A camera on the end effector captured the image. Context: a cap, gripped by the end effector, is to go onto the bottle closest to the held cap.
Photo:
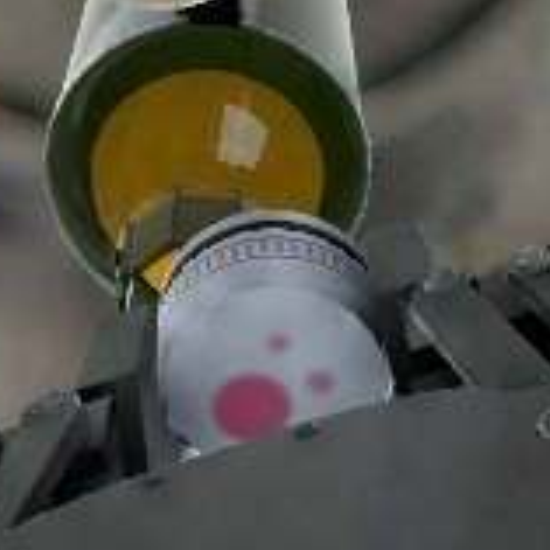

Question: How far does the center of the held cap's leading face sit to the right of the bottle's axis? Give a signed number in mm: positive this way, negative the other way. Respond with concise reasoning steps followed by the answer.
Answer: Leading end at (270, 311), bottle at (199, 314)
Gap along the axis ≈ 4.0 mm
Pushed straight on, it lands at (270, 293)
Its miss has a component of 70.4 px right
Scale that way ≈ 7.52 px/mm
Offset = 70.4 / 7.52 = 9.4 mm
So: 9.4
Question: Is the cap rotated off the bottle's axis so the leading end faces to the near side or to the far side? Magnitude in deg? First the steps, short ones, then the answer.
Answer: If it were straight, the cap would be seen about 34° from end-on
It's seen about 29° from end-on
Its rear end leans 34 - 29 = 5° to the near side, so its leading end points to the far side
So: 5° to the far side
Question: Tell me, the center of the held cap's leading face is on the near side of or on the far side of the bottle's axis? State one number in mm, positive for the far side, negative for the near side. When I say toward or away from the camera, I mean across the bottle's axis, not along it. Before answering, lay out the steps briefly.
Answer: Leading end at (270, 311), bottle at (199, 314)
Gap along the axis ≈ 4.0 mm
Pushed straight on, it lands at (270, 293)
Its miss has a component of 23.6 px to the near side
Scale that way ≈ 6.24 px/mm
Offset = 23.6 / 6.24 = 3.8 mm
So: -3.8
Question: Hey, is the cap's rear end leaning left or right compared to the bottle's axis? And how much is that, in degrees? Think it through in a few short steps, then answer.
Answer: Leading end at (270, 311)
10 mm back along its center line: (273, 349)
If it were straight, that would be at (270, 356)
The difference has a component of 2.4 px right
At about 8.03 px/mm, that's 2.4 / 8.03 = 0.3 mm
Its rear end leans asin(0.3 / 10) = 2° that way, so its leading end points left
So: 2° right
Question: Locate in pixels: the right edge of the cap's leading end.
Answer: (381, 314)
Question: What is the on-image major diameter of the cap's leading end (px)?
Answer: 224
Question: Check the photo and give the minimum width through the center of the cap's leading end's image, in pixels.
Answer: 195
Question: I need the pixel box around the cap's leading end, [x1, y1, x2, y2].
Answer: [159, 209, 382, 405]
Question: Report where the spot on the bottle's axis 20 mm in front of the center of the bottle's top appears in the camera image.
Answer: (192, 406)
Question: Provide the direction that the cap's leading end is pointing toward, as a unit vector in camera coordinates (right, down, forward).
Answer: [-0.04, -0.49, 0.87]
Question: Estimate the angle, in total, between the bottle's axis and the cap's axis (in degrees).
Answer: 6
